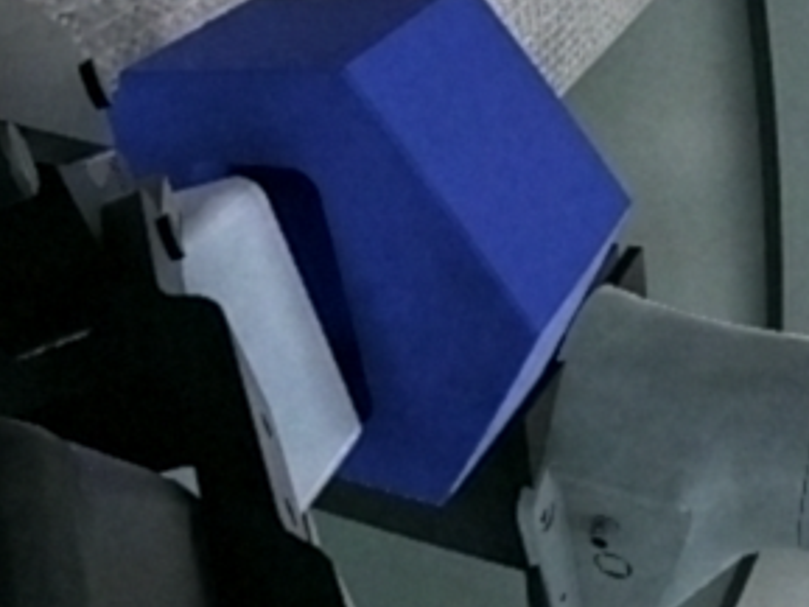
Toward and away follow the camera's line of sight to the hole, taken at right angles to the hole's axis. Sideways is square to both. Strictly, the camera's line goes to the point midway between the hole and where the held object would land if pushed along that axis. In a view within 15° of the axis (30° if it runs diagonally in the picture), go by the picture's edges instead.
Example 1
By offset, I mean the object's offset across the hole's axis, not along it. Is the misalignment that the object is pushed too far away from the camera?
No
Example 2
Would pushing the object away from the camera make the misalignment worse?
No
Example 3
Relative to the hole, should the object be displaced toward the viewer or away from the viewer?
Away from the viewer
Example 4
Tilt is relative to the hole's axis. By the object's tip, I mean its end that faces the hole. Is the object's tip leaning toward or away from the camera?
It's leaning away from the camera.
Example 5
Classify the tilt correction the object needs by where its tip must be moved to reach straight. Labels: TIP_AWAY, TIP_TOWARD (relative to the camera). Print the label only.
TIP_TOWARD
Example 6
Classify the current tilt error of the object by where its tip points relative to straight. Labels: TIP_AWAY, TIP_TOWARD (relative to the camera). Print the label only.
TIP_AWAY
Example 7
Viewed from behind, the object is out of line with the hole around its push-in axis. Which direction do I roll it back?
Clockwise
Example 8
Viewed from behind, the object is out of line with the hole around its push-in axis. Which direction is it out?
Counterclockwise
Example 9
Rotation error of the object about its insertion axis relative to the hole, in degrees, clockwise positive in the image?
-11
